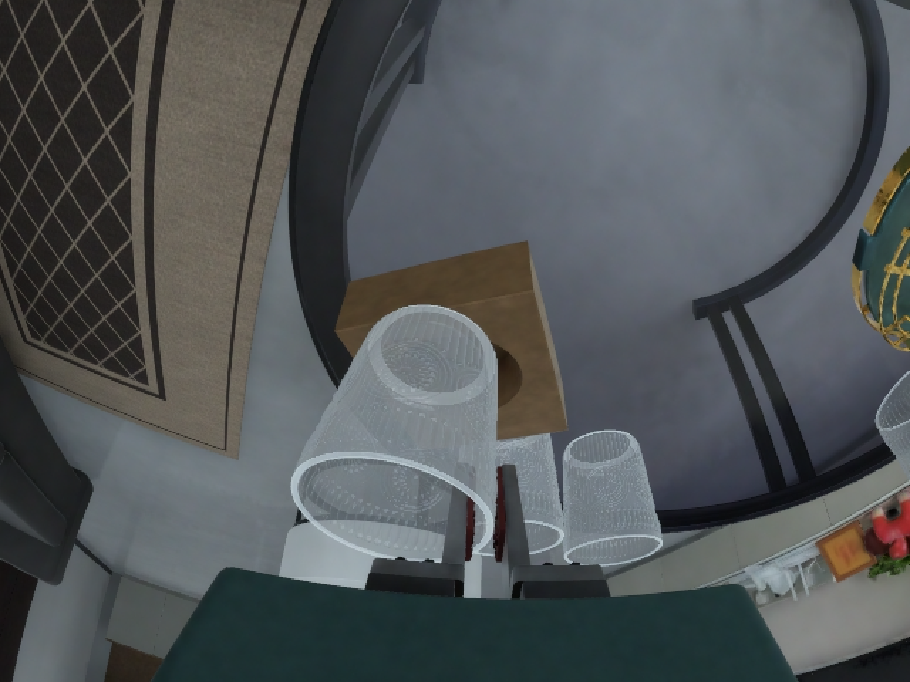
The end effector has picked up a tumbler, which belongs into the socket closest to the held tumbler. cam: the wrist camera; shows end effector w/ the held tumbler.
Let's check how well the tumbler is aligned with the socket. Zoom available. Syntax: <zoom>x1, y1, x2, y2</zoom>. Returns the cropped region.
<zoom>240, 180, 670, 610</zoom>
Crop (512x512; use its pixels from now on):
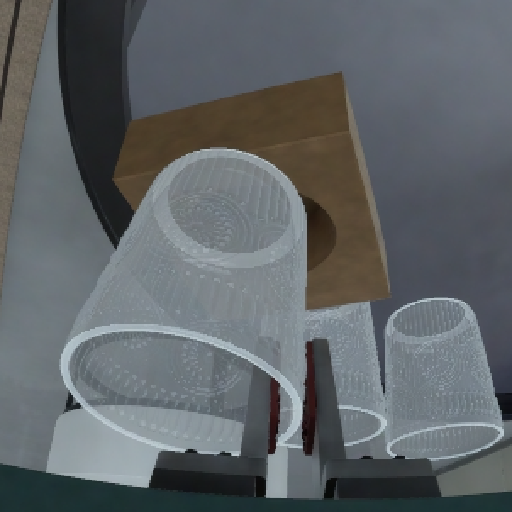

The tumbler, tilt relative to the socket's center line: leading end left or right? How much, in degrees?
right, 6°

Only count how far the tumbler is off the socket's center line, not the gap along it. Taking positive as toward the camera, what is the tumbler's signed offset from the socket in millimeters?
+25.9 mm

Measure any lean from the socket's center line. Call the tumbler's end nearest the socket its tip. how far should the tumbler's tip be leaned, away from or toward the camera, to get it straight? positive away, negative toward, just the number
-8°

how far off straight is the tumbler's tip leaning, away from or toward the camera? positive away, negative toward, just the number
+8°

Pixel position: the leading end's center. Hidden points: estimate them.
(228, 208)

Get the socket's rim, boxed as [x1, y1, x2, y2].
[182, 186, 336, 280]

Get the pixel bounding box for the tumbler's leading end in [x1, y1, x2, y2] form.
[157, 147, 301, 260]

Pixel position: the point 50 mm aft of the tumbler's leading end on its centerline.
(205, 294)

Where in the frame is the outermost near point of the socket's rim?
(265, 185)

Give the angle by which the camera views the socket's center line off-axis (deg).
52°

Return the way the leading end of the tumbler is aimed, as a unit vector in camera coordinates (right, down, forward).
[0.13, -0.62, 0.78]

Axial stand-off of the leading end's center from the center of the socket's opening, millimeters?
5.0 mm

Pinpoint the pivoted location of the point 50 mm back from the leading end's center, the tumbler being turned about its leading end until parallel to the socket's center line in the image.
(218, 307)

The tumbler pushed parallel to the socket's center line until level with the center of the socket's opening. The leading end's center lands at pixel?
(229, 199)
